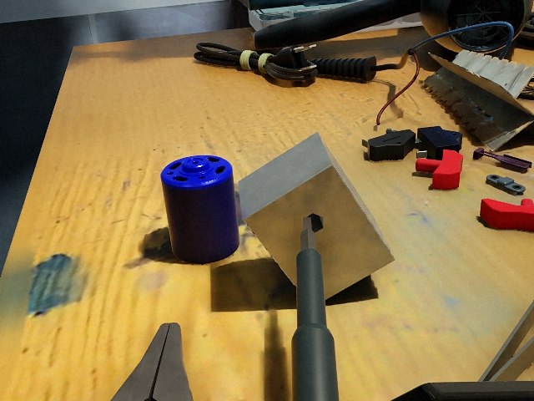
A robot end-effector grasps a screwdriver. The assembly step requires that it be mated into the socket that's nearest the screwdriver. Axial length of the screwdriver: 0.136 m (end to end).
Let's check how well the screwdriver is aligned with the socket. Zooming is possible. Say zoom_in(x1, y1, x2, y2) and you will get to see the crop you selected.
zoom_in(250, 150, 380, 280)
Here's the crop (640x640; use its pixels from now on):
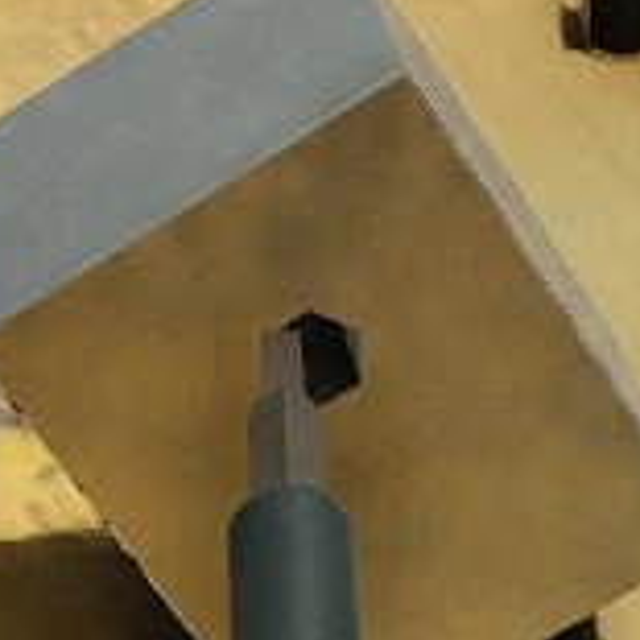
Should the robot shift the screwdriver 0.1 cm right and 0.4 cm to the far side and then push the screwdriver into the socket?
No. Swing the screwdriver's tail end 9° right and 7° to the near side, pivoting on its leading end. Then make that move, and guide it straight in.
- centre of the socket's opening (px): [311, 361]
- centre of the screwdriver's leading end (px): [280, 333]
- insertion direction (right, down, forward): [-0.09, -0.46, 0.88]
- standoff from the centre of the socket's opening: 0.2 cm
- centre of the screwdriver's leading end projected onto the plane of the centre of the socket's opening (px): [274, 316]
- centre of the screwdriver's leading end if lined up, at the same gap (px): [317, 378]
